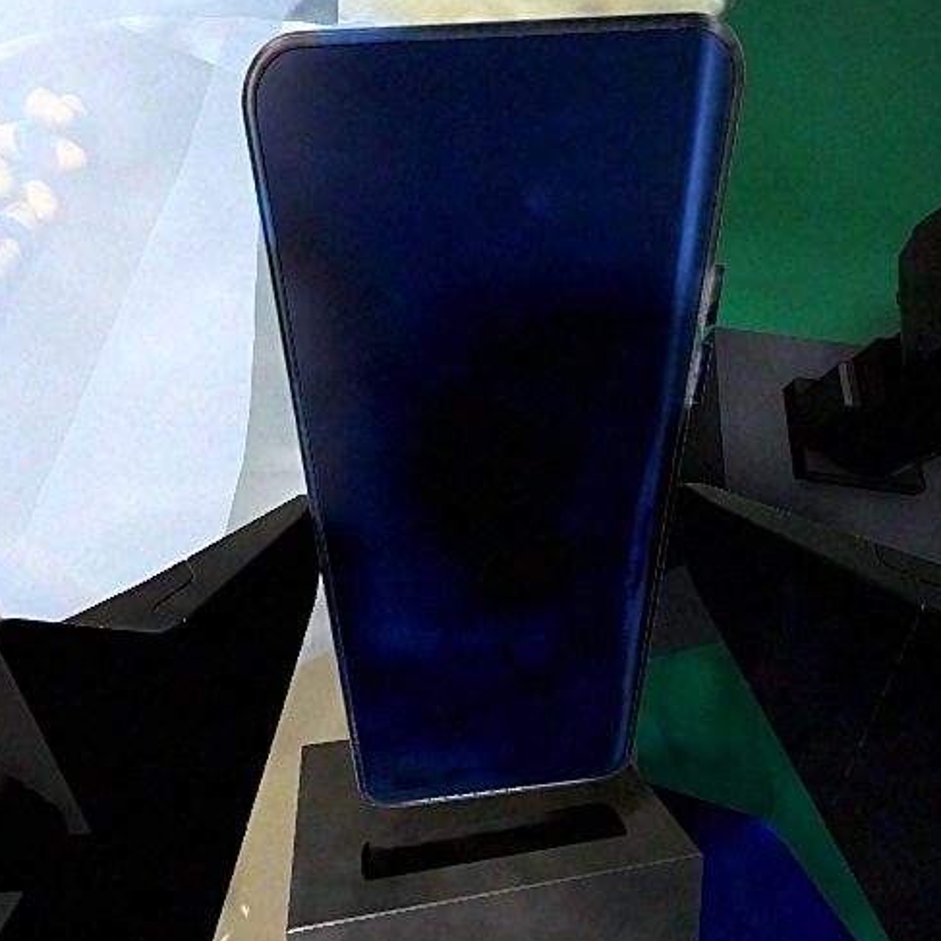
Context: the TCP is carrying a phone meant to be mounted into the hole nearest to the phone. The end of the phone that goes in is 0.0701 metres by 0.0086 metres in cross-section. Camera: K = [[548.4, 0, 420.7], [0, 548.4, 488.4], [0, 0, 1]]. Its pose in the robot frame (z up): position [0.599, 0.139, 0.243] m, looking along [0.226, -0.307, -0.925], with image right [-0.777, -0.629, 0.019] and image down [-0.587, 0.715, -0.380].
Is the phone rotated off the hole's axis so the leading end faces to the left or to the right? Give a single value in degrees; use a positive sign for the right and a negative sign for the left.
-0.8
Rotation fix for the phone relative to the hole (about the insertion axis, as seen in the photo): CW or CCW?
CCW
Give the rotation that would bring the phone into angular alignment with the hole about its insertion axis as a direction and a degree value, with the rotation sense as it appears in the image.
anticlockwise 4.7 deg
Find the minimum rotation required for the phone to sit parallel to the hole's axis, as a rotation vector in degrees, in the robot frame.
[12, 10, -2]
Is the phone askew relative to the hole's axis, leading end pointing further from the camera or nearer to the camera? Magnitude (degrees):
15.8° further
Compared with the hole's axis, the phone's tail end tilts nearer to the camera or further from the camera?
Nearer
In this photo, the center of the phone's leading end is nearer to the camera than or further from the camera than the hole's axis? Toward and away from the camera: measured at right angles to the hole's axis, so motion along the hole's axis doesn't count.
Nearer
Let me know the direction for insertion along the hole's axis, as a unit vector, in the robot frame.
[-0.57, 0.61, -0.55]
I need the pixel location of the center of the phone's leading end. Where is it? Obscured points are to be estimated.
(494, 783)
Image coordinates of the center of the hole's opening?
(494, 838)
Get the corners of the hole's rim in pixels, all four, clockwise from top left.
(360, 842), (608, 800), (631, 834), (363, 881)
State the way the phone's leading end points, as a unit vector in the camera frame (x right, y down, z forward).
[0.06, 0.89, 0.45]
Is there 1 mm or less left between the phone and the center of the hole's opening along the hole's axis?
No
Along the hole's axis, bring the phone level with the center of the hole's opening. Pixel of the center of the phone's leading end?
(496, 851)
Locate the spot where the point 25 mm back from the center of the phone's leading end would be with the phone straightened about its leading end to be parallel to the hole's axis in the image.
(492, 696)
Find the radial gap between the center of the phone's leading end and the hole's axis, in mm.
4.2
